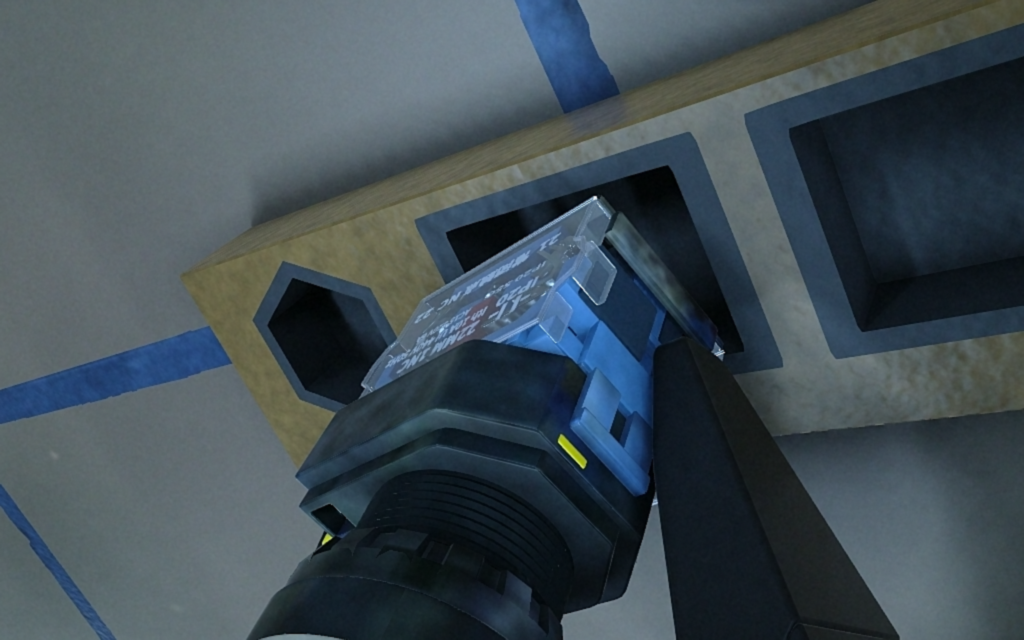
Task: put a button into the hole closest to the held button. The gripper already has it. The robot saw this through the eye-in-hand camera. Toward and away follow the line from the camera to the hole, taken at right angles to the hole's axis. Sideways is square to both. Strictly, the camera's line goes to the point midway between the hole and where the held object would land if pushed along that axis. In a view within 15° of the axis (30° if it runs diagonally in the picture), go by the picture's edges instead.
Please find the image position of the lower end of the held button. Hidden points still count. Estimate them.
(568, 320)
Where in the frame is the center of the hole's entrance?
(587, 288)
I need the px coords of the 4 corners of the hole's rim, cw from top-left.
(443, 231), (669, 163), (746, 351), (522, 388)
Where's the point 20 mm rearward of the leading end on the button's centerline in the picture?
(522, 425)
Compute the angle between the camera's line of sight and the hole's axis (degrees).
37
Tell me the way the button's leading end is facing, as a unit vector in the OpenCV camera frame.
[0.31, -0.60, 0.73]
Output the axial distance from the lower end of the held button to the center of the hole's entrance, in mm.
8.4
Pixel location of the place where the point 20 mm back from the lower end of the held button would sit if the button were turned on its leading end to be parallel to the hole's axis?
(499, 407)
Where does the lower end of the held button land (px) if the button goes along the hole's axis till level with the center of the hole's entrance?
(593, 289)
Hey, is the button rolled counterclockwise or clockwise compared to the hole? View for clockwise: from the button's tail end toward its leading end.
Counterclockwise
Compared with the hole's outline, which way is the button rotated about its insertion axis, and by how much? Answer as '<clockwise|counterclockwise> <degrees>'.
counterclockwise 12
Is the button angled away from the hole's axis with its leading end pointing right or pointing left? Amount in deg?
10° left
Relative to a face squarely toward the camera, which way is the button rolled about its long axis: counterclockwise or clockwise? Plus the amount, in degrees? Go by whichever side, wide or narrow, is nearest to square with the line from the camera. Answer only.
32° clockwise
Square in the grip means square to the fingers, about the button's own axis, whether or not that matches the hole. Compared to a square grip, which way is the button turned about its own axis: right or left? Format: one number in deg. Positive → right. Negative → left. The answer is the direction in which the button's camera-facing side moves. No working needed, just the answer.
-7
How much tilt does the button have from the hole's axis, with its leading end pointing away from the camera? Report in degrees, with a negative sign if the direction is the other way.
-1
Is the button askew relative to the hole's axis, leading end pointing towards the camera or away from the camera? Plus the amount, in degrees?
1° towards
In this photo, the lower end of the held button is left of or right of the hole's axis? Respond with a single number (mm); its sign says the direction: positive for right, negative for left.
+0.6
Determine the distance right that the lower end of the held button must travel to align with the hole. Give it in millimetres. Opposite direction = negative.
-0.6
